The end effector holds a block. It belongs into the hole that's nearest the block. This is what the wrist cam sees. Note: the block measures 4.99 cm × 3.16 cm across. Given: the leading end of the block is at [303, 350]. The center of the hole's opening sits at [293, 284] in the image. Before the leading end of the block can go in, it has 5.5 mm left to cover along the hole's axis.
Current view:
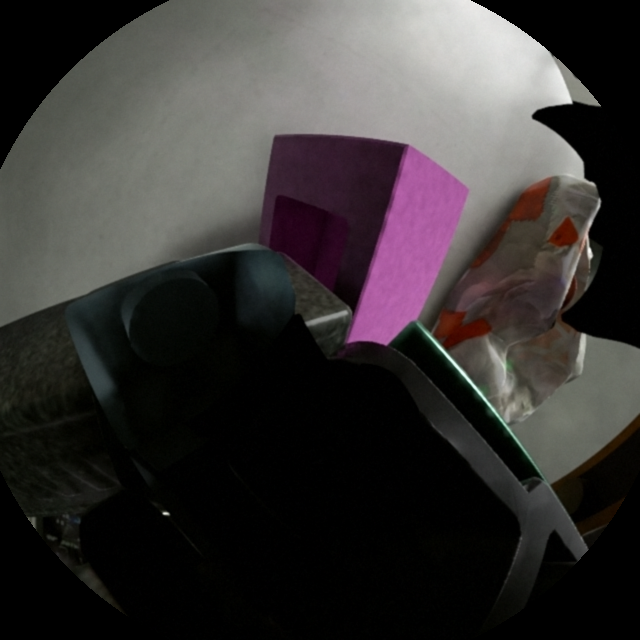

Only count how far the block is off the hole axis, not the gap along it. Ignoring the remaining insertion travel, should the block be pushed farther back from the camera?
Yes.

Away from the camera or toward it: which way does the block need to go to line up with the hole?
away

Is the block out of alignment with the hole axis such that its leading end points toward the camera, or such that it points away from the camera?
Toward

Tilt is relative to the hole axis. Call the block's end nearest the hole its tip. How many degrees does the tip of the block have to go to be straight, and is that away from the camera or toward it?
8°, away from the camera

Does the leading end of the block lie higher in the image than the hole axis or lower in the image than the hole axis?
Lower

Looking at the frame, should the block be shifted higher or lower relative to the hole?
Higher

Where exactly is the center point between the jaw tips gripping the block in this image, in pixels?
[164, 374]

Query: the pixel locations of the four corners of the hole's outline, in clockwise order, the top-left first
[276, 193], [351, 220], [311, 373], [261, 320]

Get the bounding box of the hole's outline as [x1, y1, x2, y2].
[261, 193, 351, 373]

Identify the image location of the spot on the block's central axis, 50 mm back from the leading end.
[131, 406]

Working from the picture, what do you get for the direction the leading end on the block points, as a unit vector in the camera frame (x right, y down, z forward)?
[0.82, -0.24, 0.51]

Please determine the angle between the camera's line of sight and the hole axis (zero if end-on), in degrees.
55°

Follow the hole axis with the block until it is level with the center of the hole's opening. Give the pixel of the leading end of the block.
[318, 344]
